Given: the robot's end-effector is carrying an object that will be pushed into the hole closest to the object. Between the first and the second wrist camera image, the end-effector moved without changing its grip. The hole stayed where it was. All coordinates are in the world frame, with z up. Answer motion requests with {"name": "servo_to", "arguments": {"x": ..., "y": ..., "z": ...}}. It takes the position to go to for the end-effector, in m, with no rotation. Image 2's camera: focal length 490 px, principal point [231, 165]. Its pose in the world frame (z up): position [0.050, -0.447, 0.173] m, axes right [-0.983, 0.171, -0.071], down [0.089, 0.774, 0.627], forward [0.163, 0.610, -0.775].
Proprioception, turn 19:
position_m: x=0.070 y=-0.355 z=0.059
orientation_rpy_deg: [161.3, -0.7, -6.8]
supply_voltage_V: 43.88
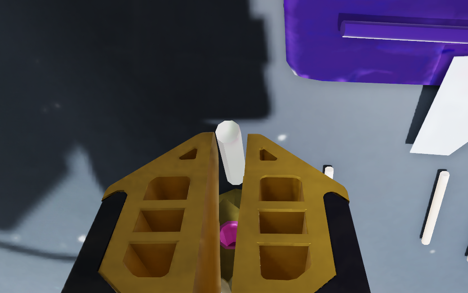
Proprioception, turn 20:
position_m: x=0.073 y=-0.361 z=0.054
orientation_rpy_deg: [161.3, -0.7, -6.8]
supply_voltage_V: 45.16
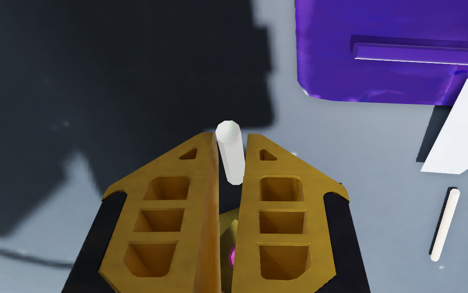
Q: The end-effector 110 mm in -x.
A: {"name": "servo_to", "arguments": {"x": -0.037, "y": -0.361, "z": 0.054}}

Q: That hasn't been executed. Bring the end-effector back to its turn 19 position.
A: {"name": "servo_to", "arguments": {"x": 0.070, "y": -0.355, "z": 0.059}}
